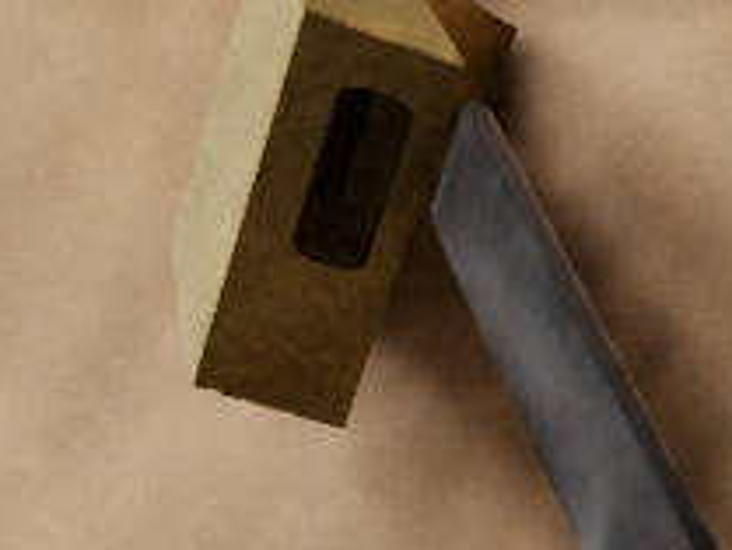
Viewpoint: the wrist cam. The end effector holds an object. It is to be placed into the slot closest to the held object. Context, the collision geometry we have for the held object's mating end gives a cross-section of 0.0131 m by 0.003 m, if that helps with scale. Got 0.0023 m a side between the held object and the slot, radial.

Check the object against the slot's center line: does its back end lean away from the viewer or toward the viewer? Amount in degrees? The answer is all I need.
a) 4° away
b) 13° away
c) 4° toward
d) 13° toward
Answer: b

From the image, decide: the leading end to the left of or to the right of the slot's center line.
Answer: Right

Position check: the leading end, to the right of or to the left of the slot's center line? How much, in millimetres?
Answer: Right, 10.1 mm
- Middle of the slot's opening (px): (352, 180)
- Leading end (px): (457, 161)
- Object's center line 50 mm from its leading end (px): (602, 457)
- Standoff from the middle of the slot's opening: 2.6 mm
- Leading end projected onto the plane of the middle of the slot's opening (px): (453, 154)
